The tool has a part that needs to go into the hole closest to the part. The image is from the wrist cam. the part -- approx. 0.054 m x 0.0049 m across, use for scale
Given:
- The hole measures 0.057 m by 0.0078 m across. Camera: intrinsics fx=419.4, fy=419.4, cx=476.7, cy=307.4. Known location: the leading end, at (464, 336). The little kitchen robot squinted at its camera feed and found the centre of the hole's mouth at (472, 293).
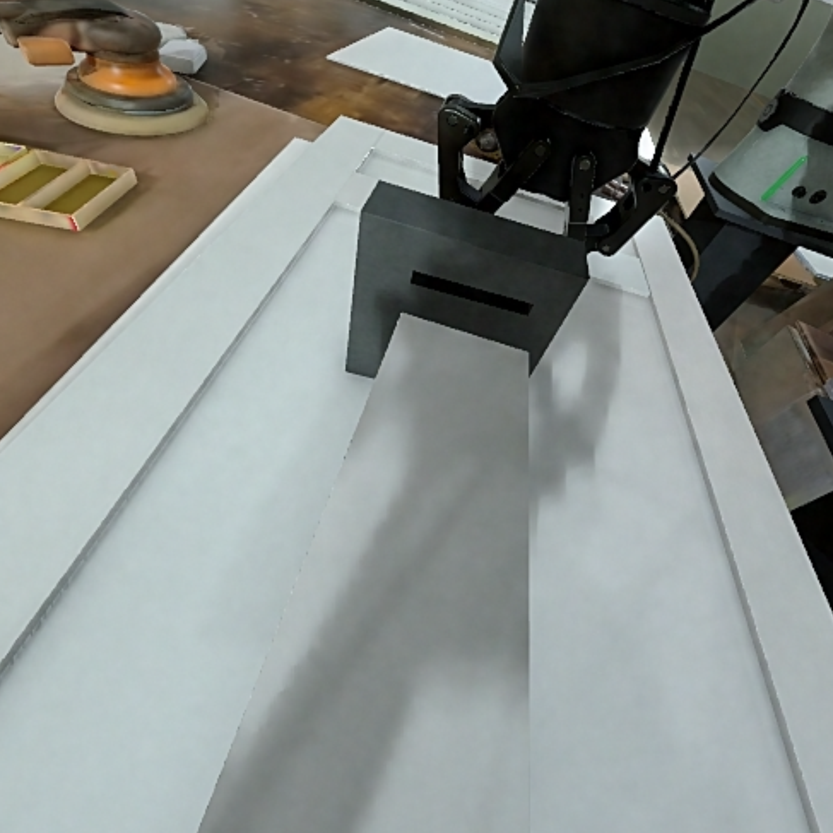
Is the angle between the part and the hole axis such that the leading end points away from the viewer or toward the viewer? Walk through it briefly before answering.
If it were straight, the part would be seen about 47° from end-on
It's seen about 42° from end-on
Its back end leans 47 - 42 = 5° toward the viewer, so its leading end points away from the viewer
Final answer: Away
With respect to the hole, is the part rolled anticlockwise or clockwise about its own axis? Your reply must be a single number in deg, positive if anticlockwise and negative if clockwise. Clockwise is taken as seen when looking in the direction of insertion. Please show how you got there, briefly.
Across its leading end, its midline runs from (400, 316) to (526, 356)
Matched to the hole, that would run from (399, 318) to (527, 354)
So it's rolled about 2° clockwise
Final answer: -2
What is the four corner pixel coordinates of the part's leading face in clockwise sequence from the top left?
(401, 312), (529, 352), (524, 360), (399, 321)
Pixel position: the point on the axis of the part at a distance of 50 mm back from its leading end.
(445, 442)
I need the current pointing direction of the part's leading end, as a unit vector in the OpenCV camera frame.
[0.10, -0.60, 0.79]
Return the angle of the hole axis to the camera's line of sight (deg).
41 deg
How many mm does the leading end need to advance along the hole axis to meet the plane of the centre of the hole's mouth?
28.5 mm
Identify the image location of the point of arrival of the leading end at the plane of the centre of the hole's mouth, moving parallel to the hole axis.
(472, 291)
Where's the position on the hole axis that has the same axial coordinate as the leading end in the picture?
(464, 339)
